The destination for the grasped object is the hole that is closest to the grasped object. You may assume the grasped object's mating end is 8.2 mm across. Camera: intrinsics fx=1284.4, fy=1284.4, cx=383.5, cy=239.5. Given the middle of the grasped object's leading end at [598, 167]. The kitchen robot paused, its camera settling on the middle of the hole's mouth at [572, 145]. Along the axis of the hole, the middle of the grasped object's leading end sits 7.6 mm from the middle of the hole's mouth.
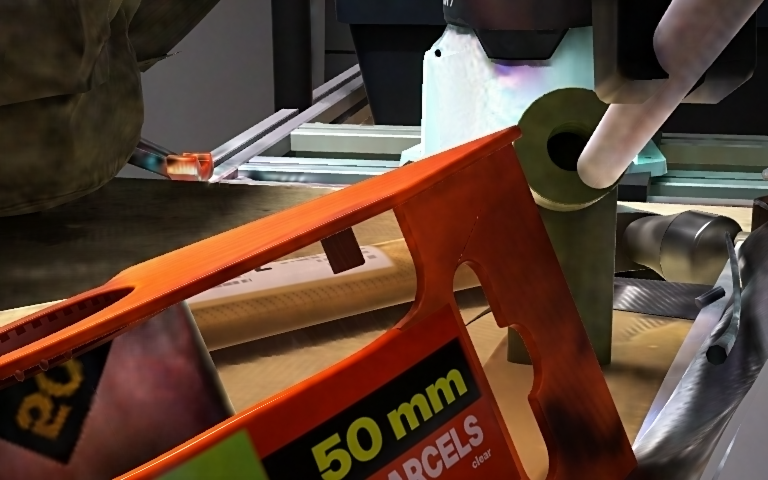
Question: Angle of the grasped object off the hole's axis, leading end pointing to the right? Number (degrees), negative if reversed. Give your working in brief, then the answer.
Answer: Leading end at [598, 167]
50 mm back along its center line: [642, 104]
If it were straight, that would be at [627, 140]
The difference has a component of 15.6 px to the right
At about 6.81 px/mm, that's 15.6 / 6.81 = 2.3 mm
Its back end leans asin(2.3 / 50) = 3° that way, so its leading end points to the left
So: -3
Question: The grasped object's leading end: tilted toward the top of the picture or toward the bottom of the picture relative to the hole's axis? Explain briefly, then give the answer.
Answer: Leading end at [598, 167]
50 mm back along its center line: [642, 104]
If it were straight, that would be at [627, 140]
The difference has a component of 35.2 px toward the top of the picture
At about 6.71 px/mm, that's 35.2 / 6.71 = 5.2 mm
Its back end leans asin(5.2 / 50) = 6° that way, so its leading end points toward the bottom of the picture
So: Down
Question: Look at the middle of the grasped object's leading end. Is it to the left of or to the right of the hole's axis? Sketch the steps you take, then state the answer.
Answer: Leading end at [598, 167], hole at [572, 145]
Gap along the axis ≈ 7.6 mm
Pushed straight in, it lands at [595, 170]
Its miss has a component of 22.5 px to the right
Scale that way ≈ 5.22 px/mm
Offset = 22.5 / 5.22 = 4.3 mm
So: Right
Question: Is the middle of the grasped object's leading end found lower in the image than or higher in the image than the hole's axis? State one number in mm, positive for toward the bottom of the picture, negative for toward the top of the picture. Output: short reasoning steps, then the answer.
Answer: Leading end at [598, 167], hole at [572, 145]
Gap along the axis ≈ 7.6 mm
Pushed straight in, it lands at [595, 170]
Its miss has a component of 25.2 px toward the bottom of the picture
Scale that way ≈ 5.16 px/mm
Offset = 25.2 / 5.16 = 4.9 mm
So: 4.9
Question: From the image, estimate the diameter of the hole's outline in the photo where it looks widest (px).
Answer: 52
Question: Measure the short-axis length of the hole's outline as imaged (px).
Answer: 50
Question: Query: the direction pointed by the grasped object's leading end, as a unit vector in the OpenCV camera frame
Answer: [0.03, 0.13, 0.99]
